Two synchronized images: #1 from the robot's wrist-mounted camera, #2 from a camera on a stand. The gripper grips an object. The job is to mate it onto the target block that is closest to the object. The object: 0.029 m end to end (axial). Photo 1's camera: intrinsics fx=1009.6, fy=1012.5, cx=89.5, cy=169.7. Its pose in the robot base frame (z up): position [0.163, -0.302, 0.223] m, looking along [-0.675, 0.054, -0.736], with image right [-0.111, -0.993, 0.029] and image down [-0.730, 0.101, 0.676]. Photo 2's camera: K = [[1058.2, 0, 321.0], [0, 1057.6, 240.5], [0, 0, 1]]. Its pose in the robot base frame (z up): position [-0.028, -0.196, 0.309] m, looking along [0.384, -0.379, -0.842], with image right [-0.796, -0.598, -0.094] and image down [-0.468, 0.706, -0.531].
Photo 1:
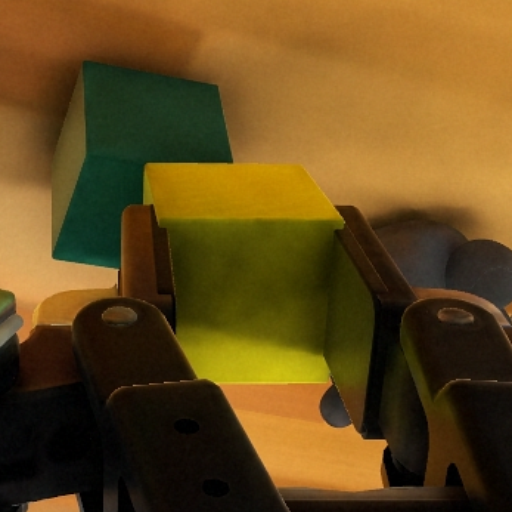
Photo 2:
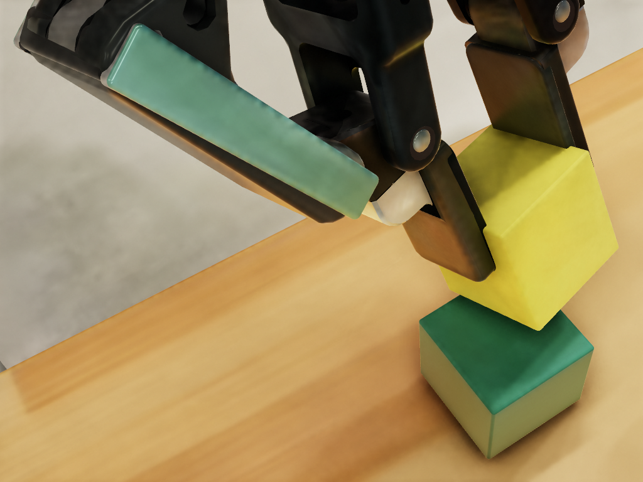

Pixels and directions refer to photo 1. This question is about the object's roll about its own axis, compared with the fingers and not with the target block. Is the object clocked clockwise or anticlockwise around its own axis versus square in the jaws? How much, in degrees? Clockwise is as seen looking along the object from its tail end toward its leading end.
1° clockwise

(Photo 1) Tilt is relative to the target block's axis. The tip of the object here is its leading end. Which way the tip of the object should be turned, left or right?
It should be turned to the right.

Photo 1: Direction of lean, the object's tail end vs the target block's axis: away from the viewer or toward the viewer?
Toward

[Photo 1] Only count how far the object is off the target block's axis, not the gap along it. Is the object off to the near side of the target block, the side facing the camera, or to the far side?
near

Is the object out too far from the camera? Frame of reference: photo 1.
No

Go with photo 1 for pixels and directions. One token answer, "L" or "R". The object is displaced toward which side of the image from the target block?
R

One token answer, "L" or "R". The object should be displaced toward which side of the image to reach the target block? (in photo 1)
L

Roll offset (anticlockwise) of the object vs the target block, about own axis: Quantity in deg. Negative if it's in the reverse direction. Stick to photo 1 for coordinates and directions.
13

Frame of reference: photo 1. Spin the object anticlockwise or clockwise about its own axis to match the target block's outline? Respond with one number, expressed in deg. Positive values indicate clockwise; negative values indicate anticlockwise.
13

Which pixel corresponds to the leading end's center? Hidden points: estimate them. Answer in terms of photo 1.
[219, 236]

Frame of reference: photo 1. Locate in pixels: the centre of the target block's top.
[141, 221]

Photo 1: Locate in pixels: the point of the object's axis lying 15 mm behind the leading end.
[232, 268]

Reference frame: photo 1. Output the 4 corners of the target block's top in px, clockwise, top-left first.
[86, 152], [239, 179], [190, 282], [50, 261]

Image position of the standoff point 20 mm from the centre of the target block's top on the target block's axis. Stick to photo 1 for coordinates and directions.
[149, 301]

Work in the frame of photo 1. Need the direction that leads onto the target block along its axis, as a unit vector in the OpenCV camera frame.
[-0.03, -0.68, 0.74]

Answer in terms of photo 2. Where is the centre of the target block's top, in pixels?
[505, 333]

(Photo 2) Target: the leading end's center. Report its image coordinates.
[532, 269]

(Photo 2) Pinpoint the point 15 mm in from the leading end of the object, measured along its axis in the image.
[514, 223]

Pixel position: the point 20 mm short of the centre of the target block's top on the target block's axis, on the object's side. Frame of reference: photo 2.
[510, 291]

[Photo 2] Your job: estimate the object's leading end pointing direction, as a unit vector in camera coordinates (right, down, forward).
[0.39, 0.71, 0.58]

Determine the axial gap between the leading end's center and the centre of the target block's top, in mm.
8

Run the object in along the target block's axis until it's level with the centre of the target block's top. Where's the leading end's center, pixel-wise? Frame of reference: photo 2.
[530, 285]

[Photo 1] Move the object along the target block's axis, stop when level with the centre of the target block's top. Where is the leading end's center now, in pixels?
[214, 207]

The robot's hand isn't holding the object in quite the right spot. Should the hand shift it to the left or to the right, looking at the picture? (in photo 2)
It should shift it to the left.

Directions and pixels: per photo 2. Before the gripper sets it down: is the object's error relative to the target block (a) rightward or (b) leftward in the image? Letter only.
a
